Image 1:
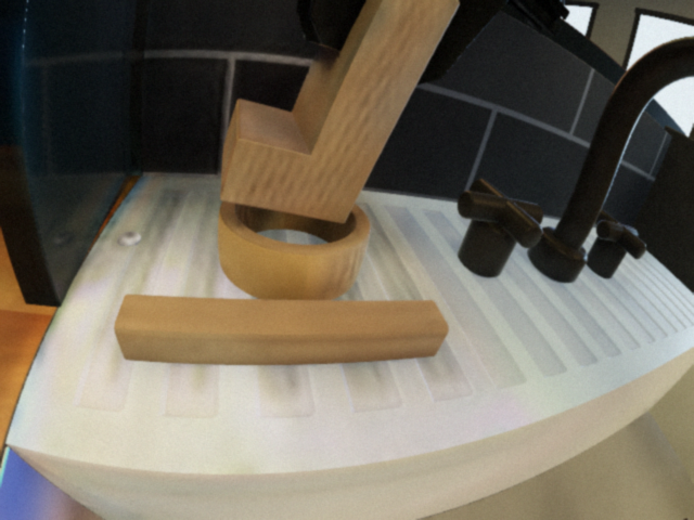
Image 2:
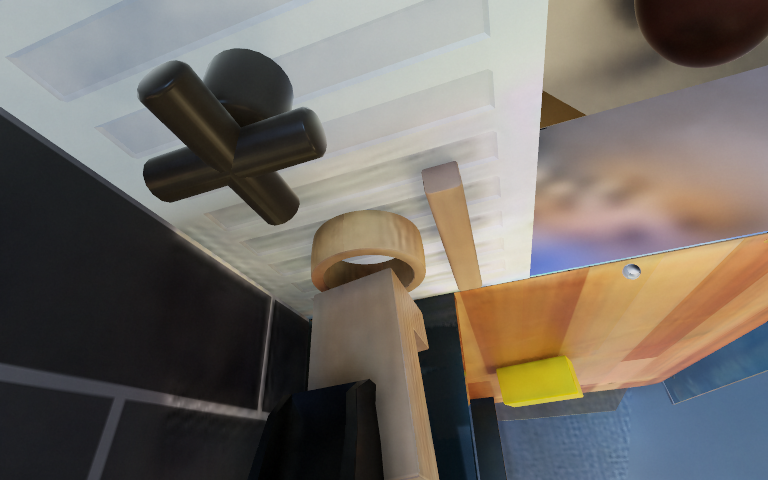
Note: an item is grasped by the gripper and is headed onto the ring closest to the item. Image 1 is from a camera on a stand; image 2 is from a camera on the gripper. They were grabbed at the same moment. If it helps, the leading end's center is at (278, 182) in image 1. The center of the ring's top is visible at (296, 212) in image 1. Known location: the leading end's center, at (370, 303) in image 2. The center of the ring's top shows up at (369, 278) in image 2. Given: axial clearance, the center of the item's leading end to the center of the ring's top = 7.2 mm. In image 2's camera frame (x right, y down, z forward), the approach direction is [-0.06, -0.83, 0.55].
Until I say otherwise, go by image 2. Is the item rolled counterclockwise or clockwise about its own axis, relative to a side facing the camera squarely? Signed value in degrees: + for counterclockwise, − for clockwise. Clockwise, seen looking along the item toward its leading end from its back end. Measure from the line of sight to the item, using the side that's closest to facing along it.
23
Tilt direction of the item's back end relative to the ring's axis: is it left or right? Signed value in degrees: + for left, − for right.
-1
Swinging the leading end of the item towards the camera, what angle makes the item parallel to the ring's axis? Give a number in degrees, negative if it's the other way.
12
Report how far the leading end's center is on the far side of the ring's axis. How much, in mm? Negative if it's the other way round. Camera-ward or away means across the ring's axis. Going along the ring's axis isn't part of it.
6
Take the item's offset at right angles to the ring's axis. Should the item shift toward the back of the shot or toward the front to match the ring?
Toward the front
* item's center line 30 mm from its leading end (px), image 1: (323, 70)
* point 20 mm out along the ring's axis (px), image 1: (308, 138)
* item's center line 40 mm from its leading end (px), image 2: (379, 426)
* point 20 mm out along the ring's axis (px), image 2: (371, 334)
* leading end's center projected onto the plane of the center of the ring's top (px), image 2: (369, 285)
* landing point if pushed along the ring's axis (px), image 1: (275, 207)
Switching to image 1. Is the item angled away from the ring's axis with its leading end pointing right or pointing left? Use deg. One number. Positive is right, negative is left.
-12
